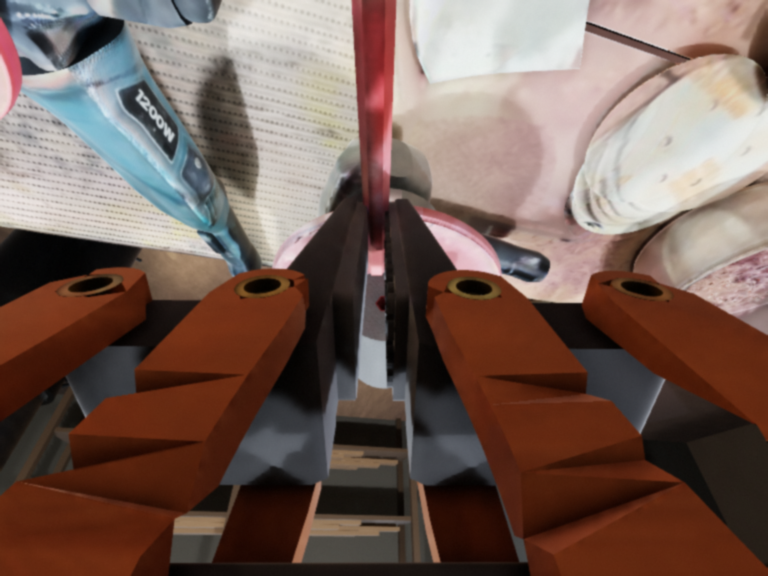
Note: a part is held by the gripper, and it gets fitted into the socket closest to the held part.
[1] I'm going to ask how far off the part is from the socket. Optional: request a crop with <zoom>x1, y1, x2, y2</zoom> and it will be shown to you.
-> <zoom>260, 200, 480, 420</zoom>
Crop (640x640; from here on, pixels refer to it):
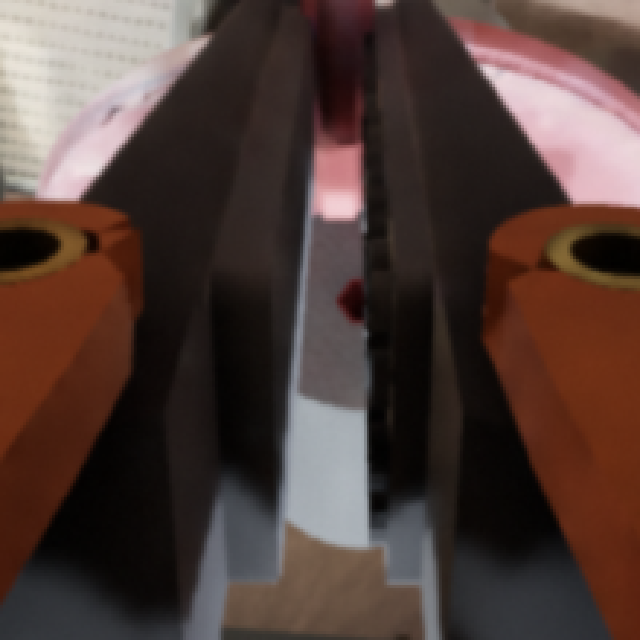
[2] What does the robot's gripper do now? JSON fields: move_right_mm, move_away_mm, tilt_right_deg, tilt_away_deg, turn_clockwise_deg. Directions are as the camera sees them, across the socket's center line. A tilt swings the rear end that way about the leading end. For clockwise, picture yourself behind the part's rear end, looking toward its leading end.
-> {"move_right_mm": 4.2, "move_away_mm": 7.3, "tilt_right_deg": 0, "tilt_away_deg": 9, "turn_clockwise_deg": 0}
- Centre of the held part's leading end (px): (339, 197)
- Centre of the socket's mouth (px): (366, 301)
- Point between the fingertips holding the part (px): (337, 104)
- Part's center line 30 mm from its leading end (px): (338, 43)
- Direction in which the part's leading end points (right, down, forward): [-0.01, 0.48, 0.88]
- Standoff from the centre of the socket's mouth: 33.4 mm
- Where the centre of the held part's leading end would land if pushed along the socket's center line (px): (339, 339)
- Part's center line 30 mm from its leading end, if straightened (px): (340, 11)
